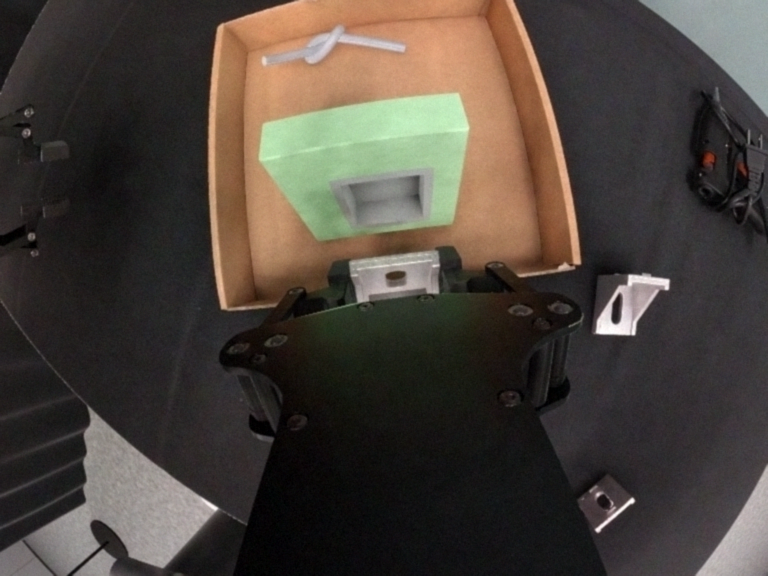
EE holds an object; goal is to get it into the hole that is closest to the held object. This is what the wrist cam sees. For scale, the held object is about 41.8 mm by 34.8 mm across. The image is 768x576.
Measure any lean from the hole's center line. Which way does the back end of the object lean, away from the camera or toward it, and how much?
Toward the camera, 2 degrees.

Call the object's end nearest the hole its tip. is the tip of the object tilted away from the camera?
yes

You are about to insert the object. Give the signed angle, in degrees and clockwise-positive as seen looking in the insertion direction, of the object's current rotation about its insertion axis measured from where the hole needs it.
+2°

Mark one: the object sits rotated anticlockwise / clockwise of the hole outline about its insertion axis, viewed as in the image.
clockwise
